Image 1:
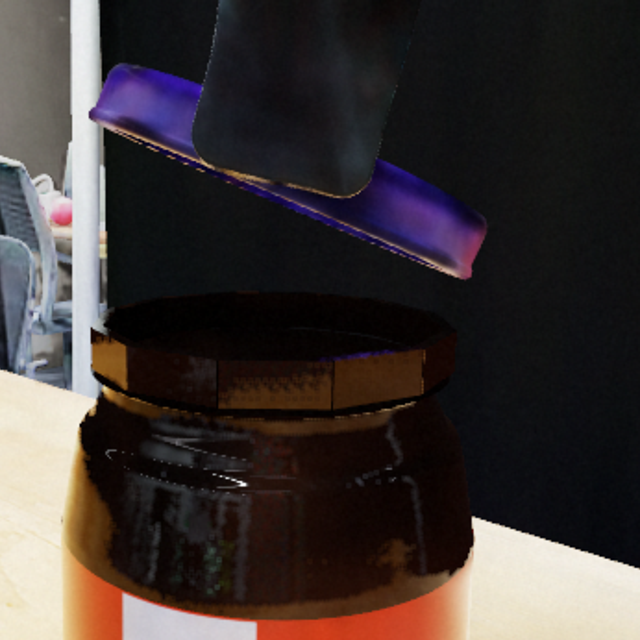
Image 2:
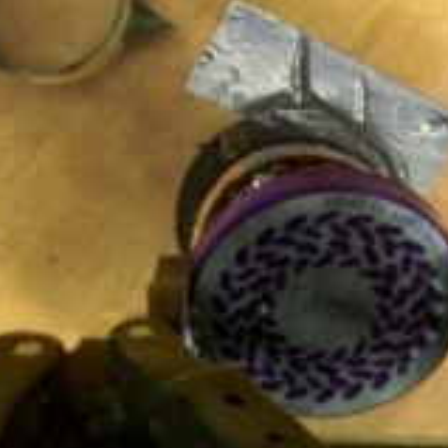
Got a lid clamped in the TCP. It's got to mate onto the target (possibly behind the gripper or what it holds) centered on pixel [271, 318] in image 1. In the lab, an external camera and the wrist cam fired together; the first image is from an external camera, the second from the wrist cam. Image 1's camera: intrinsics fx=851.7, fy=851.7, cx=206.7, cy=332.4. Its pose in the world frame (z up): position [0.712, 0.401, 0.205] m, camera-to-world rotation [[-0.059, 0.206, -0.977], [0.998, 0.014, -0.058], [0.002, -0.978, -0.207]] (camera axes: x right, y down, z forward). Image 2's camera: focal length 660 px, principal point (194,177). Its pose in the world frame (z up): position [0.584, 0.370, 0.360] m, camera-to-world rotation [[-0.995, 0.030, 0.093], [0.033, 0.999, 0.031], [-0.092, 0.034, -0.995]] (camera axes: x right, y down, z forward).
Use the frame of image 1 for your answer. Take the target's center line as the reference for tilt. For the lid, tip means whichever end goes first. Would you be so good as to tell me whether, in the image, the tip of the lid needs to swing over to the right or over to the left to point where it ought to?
It needs to swing 22° over to the right.
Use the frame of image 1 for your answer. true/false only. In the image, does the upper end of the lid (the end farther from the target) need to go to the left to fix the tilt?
true
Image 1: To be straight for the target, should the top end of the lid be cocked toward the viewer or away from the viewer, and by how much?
Toward the viewer, 4°
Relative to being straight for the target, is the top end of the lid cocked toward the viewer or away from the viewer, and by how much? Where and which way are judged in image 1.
Away from the viewer, 4°
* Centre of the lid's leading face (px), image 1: (276,199)
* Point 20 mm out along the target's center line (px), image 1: (273,199)
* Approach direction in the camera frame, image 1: [0.00, 0.98, 0.21]
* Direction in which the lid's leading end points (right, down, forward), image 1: [-0.39, 0.91, 0.15]
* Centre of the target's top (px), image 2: (311,274)
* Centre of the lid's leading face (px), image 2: (320,290)
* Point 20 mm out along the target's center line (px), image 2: (318,288)
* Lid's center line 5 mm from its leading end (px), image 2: (323,302)
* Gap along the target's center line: 20 mm
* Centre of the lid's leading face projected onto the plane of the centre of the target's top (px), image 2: (313,276)
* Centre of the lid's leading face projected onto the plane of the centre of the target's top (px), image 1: (274,318)
